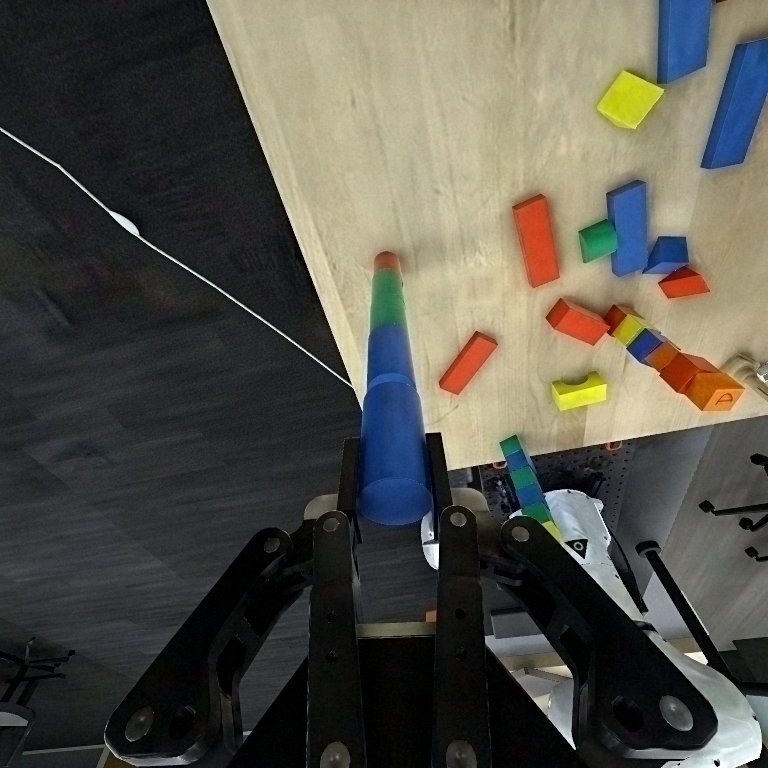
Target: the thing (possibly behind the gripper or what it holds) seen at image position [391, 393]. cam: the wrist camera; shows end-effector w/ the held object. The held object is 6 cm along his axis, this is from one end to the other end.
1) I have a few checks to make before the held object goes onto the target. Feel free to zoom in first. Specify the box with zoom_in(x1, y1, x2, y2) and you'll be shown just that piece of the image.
zoom_in(250, 290, 550, 590)
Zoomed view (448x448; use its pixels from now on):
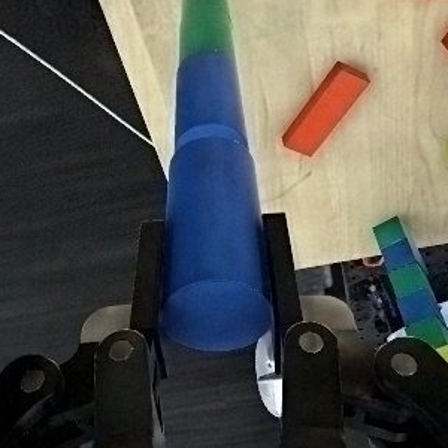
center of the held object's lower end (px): [212, 170]

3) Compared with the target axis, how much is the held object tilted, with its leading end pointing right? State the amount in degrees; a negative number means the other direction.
1
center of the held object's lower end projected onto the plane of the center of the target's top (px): [209, 127]

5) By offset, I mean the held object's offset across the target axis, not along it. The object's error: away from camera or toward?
Toward the camera.

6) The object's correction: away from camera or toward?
Away from the camera.
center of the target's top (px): [211, 154]
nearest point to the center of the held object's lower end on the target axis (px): [214, 198]
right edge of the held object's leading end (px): [255, 167]

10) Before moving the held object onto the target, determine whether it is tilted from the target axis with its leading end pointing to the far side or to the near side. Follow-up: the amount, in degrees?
1° to the far side
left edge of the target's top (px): [173, 156]
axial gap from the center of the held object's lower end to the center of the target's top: 24.7 mm
